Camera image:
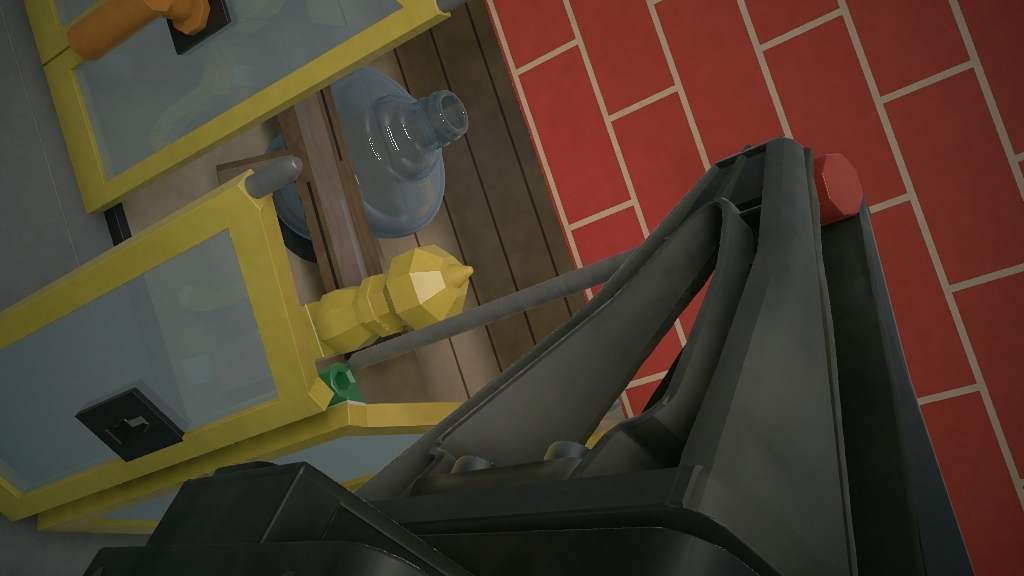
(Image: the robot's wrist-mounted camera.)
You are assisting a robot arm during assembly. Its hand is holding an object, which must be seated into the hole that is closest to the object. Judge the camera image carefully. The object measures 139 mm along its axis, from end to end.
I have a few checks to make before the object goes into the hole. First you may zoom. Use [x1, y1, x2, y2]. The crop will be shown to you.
[310, 290, 450, 430]
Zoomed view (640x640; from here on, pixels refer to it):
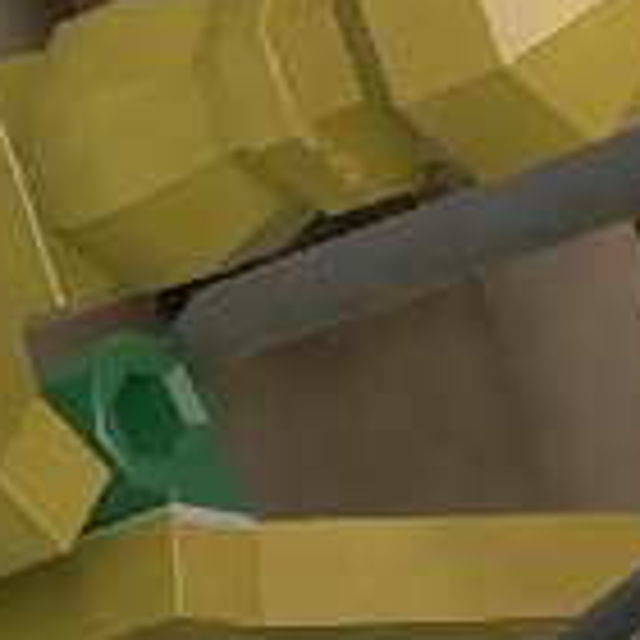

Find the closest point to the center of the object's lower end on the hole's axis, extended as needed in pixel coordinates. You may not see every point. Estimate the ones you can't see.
[183, 403]

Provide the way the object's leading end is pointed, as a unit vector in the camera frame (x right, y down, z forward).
[-0.62, 0.24, 0.75]

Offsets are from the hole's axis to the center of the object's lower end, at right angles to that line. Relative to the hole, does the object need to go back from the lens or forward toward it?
Forward toward the lens, 1.5 mm.

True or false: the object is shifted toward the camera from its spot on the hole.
False

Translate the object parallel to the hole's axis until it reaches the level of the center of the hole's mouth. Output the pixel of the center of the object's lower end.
[155, 347]

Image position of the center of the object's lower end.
[180, 338]

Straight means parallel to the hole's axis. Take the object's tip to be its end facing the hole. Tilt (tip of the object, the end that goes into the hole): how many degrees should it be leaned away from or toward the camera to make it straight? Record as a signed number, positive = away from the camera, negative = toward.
-16°

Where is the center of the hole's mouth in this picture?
[158, 412]
